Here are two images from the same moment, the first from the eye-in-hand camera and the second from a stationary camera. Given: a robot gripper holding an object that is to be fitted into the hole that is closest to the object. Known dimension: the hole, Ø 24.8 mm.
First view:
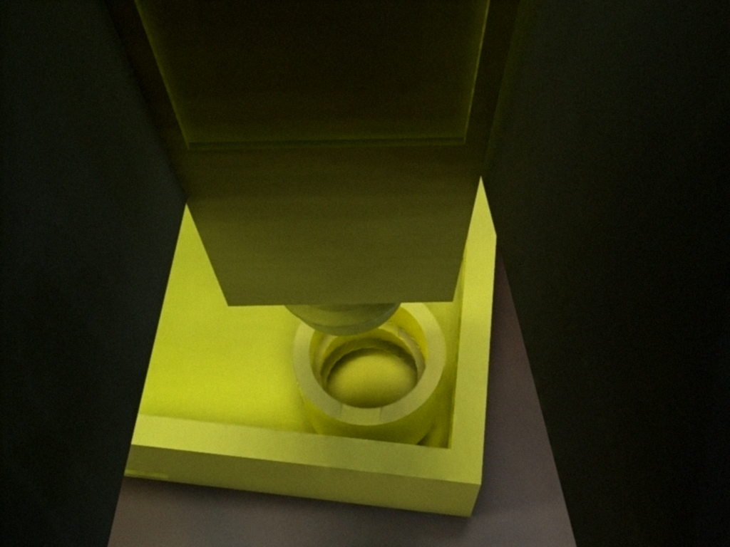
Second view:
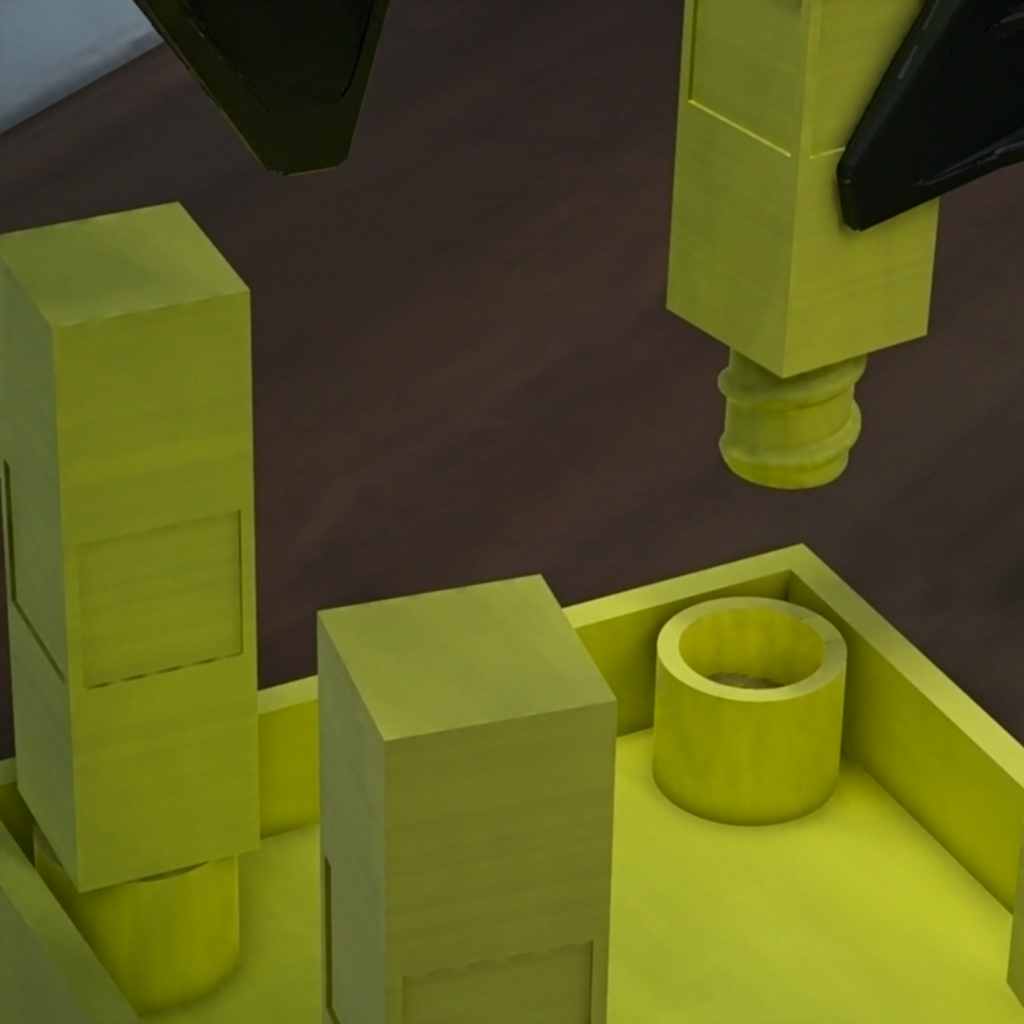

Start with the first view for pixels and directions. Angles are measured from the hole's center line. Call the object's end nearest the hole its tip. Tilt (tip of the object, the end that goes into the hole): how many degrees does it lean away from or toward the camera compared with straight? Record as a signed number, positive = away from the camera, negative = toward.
3°
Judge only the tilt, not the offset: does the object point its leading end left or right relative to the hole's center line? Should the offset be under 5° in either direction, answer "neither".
neither
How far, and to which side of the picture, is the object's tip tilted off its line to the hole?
2° to the left
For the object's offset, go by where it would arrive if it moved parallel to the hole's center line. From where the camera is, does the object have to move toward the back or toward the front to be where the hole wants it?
back
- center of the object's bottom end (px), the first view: (346, 281)
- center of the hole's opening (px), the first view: (368, 351)
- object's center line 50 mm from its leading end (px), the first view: (333, 96)
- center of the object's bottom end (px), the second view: (783, 460)
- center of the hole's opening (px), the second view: (752, 648)
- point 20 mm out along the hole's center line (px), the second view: (757, 547)
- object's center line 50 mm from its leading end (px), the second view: (805, 180)
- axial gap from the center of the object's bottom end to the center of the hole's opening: 37.1 mm
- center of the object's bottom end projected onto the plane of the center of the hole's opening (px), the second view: (772, 649)
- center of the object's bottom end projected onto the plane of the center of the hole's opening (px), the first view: (357, 363)
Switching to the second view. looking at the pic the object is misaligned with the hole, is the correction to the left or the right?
to the left
